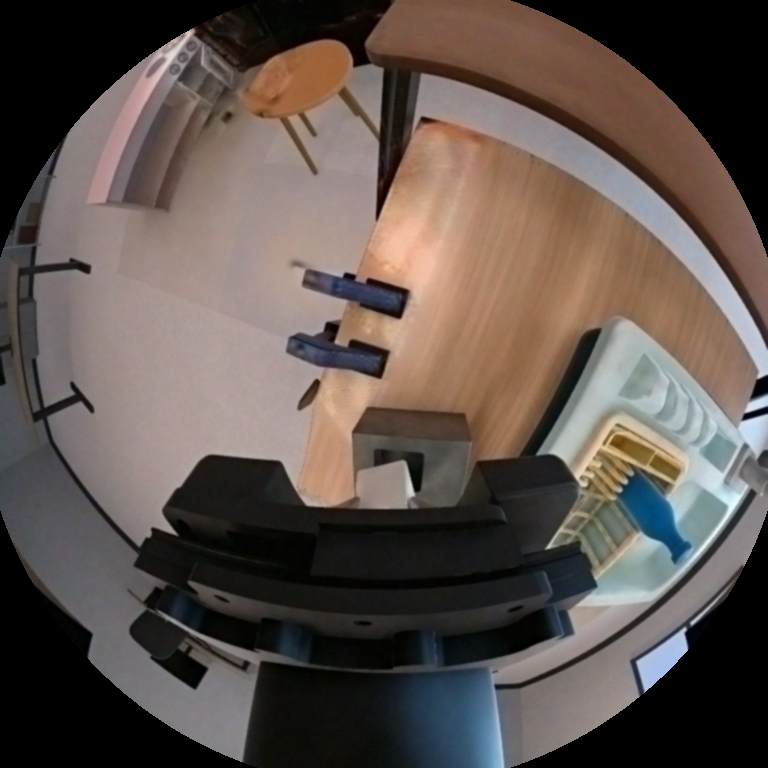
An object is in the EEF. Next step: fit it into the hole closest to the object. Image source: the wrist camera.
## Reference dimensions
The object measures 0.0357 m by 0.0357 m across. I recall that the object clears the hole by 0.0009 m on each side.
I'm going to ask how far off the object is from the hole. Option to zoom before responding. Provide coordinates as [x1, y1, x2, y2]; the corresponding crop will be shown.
[330, 430, 450, 550]
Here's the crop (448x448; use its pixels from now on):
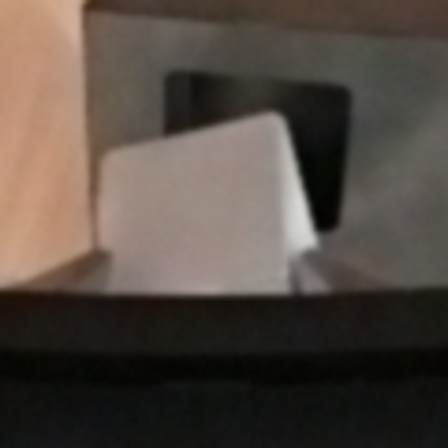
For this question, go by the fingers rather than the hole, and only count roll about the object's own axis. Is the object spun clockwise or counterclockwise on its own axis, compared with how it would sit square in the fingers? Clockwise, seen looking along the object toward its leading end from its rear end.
Counterclockwise
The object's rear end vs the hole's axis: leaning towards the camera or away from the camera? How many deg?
14 degrees towards
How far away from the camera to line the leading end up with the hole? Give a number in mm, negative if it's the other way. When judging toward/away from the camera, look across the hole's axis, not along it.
-4
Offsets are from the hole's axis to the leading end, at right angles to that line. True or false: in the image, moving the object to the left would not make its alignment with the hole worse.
False
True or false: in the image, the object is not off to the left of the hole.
False
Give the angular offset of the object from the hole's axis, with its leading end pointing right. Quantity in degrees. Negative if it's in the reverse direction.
-7
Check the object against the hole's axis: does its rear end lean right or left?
Right
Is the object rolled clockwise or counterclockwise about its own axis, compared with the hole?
Counterclockwise
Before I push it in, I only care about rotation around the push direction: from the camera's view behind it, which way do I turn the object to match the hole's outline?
Clockwise
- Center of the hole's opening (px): (254, 155)
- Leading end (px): (213, 212)
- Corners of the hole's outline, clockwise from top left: (164, 68), (353, 85), (338, 233), (165, 215)
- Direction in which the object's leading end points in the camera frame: [0.00, -0.08, 1.00]
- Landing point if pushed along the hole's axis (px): (225, 164)
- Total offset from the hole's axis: 7 mm
